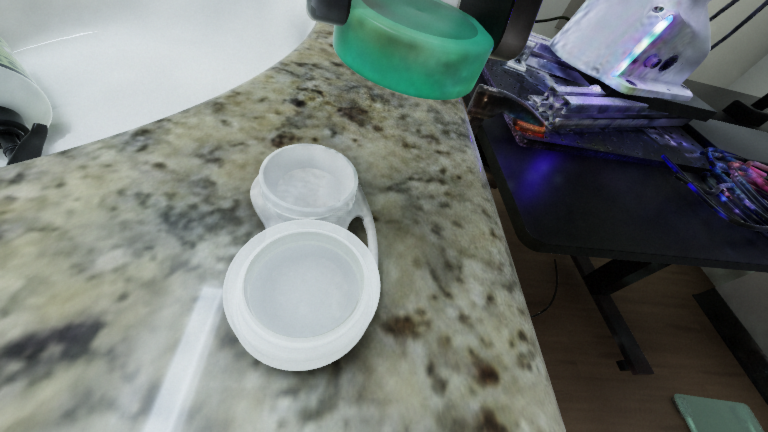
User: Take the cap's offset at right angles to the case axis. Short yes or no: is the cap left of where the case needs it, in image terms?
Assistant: No
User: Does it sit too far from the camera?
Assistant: Yes.
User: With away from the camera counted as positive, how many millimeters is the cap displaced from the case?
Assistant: 5.0 mm
